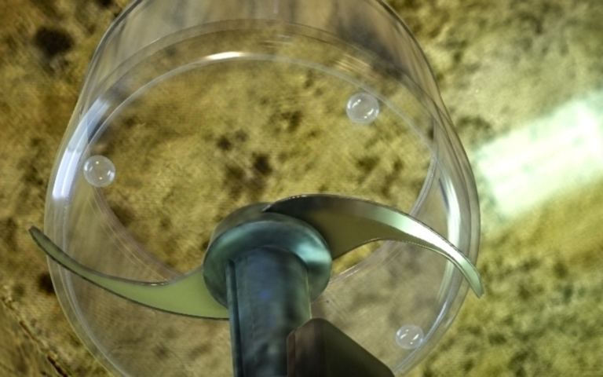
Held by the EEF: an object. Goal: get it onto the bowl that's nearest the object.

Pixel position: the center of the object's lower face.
[266, 245]

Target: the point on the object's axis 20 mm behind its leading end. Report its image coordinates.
[269, 302]

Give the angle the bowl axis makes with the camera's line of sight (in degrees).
27

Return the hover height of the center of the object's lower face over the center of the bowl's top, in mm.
6

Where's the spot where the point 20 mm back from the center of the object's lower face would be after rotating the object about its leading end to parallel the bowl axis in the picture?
[266, 288]

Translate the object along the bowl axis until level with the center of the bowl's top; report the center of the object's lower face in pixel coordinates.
[266, 234]

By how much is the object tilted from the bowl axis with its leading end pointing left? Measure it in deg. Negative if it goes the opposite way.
1

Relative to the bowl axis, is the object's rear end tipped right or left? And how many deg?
1° right

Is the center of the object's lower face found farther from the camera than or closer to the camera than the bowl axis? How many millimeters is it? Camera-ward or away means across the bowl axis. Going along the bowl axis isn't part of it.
6 mm closer

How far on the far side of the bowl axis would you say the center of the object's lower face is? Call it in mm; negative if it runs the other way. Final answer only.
-6

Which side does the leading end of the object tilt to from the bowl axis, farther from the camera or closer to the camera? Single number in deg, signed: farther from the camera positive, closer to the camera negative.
-11

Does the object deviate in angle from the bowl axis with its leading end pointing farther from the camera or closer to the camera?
Closer

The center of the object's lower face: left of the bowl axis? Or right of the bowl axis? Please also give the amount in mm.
0 mm

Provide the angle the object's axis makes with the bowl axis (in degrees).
11
